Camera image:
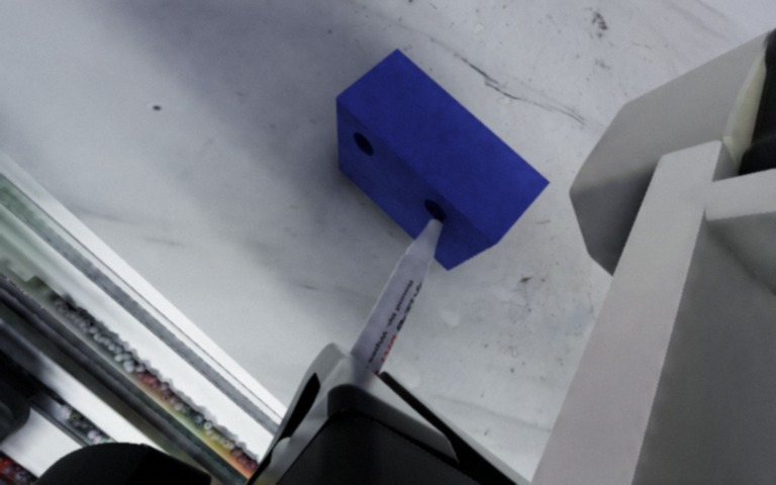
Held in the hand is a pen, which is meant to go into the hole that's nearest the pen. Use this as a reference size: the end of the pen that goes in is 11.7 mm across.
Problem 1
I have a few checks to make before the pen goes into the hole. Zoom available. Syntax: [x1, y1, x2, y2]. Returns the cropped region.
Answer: [350, 150, 490, 290]
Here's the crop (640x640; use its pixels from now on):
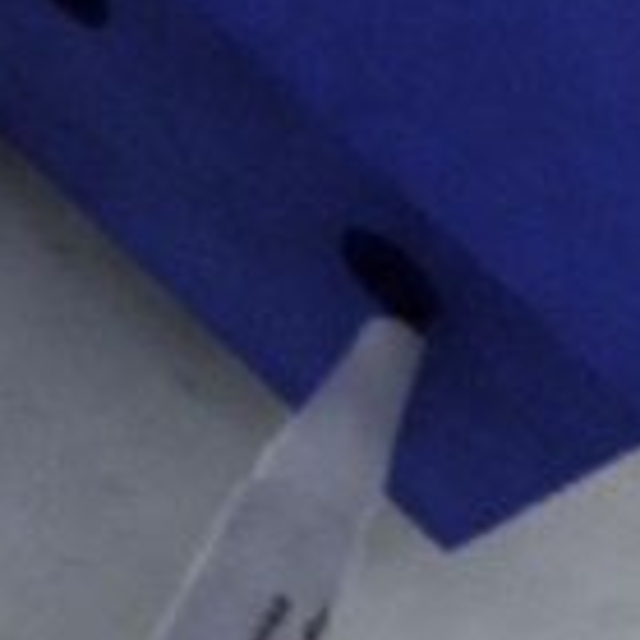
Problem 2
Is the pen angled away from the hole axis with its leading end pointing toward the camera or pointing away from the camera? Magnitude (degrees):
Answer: Away, 9°
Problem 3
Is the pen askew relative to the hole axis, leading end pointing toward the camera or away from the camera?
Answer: Away
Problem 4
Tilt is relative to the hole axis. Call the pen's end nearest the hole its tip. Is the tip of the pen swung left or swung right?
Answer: It's swung left.
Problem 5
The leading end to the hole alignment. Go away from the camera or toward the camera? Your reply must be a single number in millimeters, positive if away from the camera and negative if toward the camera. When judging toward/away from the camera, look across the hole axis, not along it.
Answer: 1.1
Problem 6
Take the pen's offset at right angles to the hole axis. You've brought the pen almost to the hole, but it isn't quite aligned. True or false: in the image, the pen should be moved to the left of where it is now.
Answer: True
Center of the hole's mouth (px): [389, 276]
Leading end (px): [416, 296]
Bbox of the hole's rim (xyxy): [340, 227, 439, 324]
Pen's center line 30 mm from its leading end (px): [287, 545]
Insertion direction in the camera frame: [0.68, -0.69, 0.26]
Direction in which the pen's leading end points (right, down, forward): [0.46, -0.79, 0.41]
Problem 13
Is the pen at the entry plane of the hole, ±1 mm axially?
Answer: Yes
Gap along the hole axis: 0.0 mm
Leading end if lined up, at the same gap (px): [388, 276]
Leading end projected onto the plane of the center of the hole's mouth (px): [416, 296]
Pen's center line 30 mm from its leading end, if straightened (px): [212, 508]
